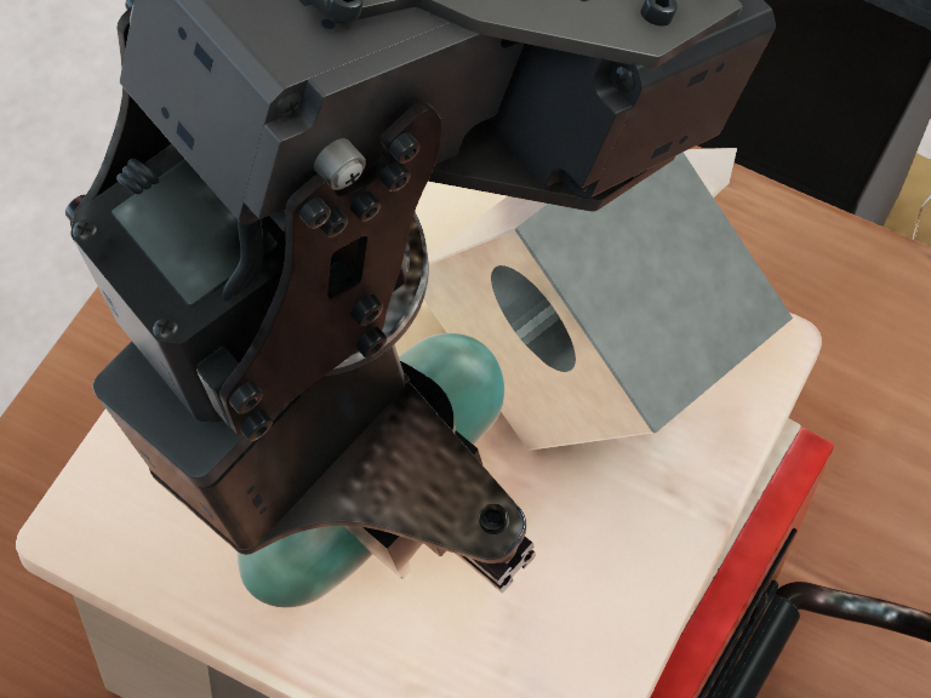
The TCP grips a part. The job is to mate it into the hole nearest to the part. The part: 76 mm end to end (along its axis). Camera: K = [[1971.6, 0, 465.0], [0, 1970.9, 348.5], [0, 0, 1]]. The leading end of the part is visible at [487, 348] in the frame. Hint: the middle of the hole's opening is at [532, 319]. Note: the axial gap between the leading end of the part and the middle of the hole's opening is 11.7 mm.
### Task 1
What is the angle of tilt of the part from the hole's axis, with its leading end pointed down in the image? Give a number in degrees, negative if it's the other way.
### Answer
-8
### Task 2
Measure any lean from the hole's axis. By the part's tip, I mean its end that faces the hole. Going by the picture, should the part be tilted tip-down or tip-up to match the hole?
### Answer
tip-down
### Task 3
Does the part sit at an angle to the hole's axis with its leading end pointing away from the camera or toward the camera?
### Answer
toward
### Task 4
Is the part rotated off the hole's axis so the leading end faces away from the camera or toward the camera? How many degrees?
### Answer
toward, 10°
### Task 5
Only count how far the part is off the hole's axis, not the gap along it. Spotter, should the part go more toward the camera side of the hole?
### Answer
Yes
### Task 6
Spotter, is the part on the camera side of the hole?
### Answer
No
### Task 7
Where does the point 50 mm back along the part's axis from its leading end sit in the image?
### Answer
[333, 507]
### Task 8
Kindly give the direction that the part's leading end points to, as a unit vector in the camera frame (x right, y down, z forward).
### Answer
[0.68, -0.70, 0.20]
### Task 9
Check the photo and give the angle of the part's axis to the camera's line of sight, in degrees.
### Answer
78°
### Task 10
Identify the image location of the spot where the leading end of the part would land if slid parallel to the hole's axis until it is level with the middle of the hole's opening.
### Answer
[524, 319]
